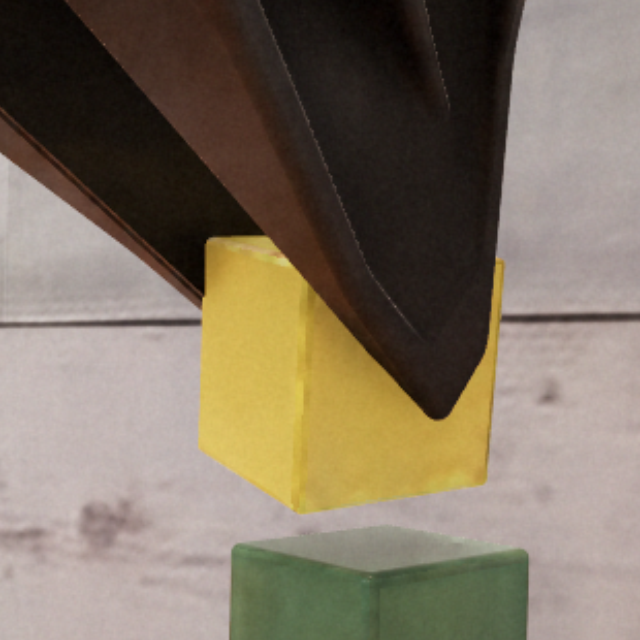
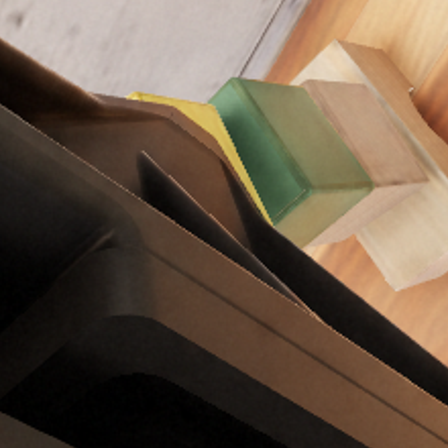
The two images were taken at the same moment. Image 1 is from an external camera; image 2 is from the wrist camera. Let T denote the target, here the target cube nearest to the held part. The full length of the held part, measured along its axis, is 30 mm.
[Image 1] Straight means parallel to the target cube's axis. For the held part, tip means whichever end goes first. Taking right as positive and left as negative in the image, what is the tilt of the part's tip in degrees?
-2°

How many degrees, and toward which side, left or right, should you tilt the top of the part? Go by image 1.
2 degrees, left

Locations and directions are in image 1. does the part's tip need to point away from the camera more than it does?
no

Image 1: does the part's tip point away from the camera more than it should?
yes

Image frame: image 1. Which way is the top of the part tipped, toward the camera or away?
toward

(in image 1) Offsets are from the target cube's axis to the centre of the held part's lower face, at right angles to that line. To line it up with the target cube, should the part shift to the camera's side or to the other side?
the camera's side

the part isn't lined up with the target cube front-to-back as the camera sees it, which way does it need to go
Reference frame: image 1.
forward, toward the camera

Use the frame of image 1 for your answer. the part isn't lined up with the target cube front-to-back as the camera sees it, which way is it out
back, away from the camera

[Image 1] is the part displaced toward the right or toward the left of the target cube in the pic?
toward the left

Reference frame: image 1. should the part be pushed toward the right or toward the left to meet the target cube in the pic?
toward the right

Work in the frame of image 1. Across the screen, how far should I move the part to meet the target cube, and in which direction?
5.6 mm to the right
